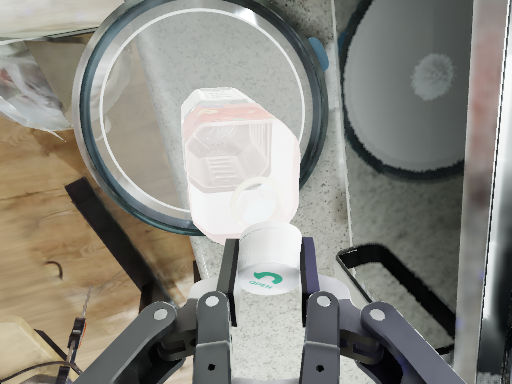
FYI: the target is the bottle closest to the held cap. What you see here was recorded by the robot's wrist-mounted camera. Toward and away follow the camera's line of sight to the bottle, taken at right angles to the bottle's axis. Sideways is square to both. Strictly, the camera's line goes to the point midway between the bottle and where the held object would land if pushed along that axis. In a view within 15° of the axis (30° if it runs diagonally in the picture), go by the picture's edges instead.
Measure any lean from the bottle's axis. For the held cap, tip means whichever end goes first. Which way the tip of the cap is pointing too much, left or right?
It points too much to the right.
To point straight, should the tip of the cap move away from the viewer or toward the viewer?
away
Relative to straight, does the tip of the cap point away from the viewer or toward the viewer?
toward
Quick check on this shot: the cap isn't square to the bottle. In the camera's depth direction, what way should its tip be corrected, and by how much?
Away from the camera, 20.2°
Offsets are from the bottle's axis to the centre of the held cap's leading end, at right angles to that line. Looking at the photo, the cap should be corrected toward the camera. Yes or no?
Yes
